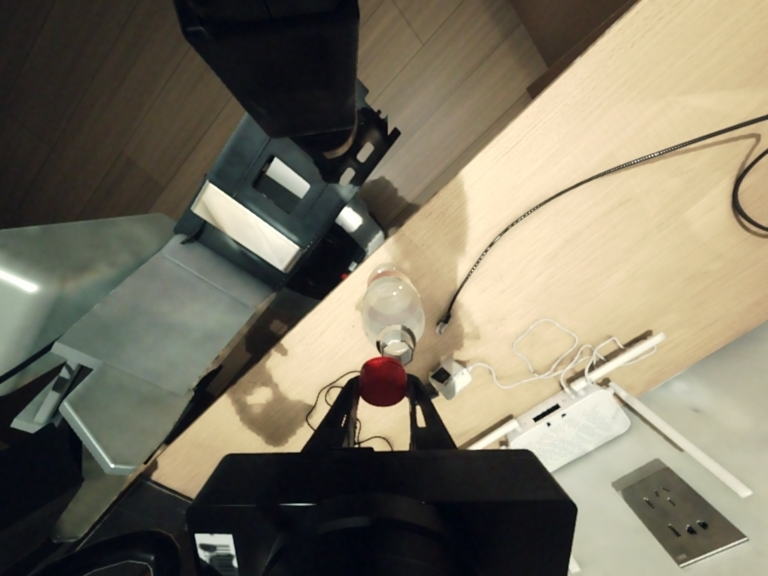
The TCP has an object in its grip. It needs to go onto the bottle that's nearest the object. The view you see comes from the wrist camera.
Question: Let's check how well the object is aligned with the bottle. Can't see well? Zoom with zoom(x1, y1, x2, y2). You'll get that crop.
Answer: zoom(320, 320, 420, 420)
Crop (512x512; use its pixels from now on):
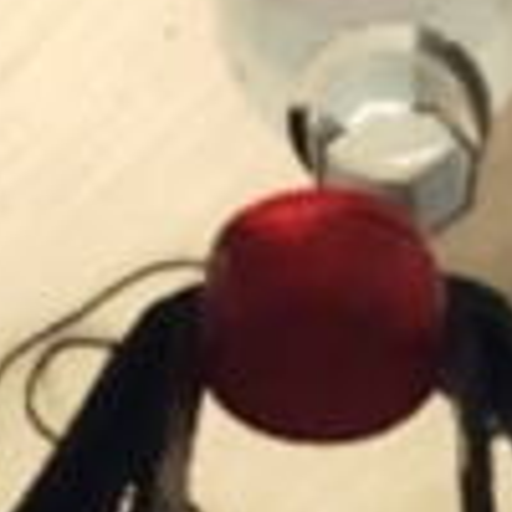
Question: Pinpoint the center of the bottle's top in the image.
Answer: (396, 176)
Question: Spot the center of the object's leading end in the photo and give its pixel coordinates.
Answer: (322, 267)
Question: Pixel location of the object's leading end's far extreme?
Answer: (330, 340)
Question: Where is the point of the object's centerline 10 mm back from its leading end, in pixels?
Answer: (322, 333)
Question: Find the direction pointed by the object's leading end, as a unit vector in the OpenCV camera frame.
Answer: [-0.01, -0.52, 0.85]
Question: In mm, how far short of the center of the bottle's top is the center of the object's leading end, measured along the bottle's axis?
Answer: 19 mm
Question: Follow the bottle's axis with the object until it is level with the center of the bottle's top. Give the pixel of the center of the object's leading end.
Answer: (320, 182)
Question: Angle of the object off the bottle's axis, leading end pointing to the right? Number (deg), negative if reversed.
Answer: 2
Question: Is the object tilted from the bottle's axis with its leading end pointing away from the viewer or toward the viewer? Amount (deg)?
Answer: 13° toward
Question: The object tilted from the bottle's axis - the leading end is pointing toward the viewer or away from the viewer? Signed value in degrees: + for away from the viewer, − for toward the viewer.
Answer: -13
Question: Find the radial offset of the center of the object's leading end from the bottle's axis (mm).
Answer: 11
